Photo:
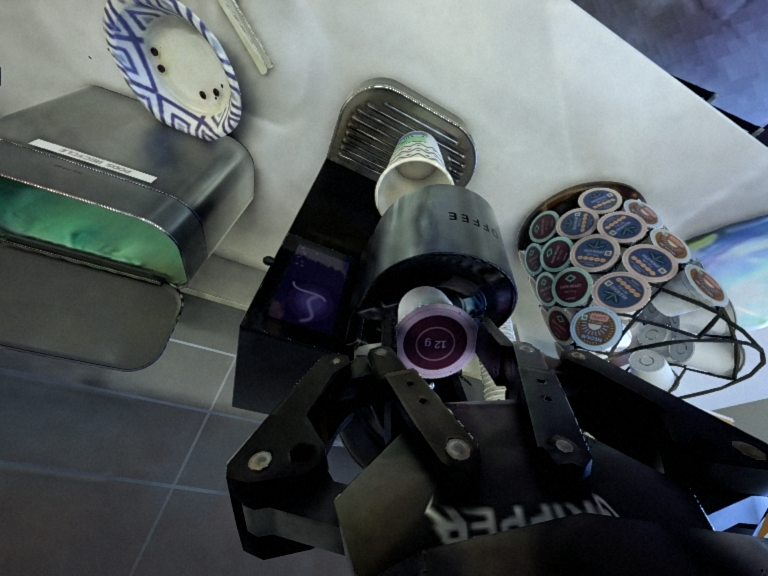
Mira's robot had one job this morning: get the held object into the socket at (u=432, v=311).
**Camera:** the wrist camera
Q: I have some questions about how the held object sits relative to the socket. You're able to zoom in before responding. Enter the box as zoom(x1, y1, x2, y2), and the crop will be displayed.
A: zoom(260, 200, 510, 450)
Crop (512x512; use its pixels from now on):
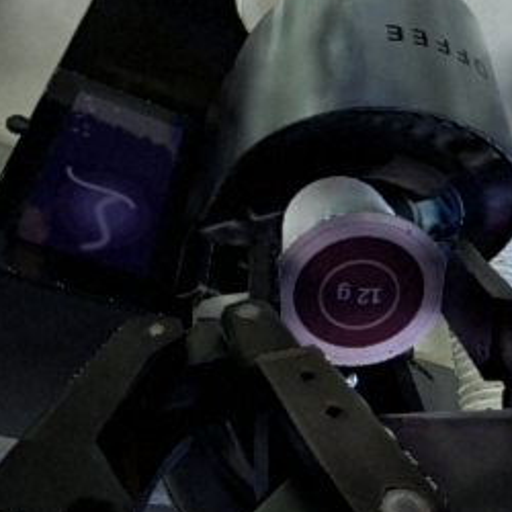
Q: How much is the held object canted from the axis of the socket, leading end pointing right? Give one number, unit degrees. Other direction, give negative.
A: -9
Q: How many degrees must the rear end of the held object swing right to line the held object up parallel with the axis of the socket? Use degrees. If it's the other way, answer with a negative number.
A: -9
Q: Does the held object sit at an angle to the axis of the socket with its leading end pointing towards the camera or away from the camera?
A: Away
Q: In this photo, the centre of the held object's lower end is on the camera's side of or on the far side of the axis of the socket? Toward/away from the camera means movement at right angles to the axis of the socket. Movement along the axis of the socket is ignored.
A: Camera's side
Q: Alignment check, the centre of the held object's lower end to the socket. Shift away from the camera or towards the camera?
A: Away
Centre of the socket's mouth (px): [353, 228]
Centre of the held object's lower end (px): [335, 224]
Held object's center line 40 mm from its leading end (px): [356, 286]
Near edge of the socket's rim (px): [353, 183]
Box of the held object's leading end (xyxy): [283, 175, 386, 269]
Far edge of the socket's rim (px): [353, 265]
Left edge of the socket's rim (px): [286, 228]
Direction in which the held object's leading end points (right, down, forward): [-0.02, -0.38, 0.93]
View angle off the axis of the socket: 53°
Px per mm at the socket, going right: 2.5
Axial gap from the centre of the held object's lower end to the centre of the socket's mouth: 18.3 mm
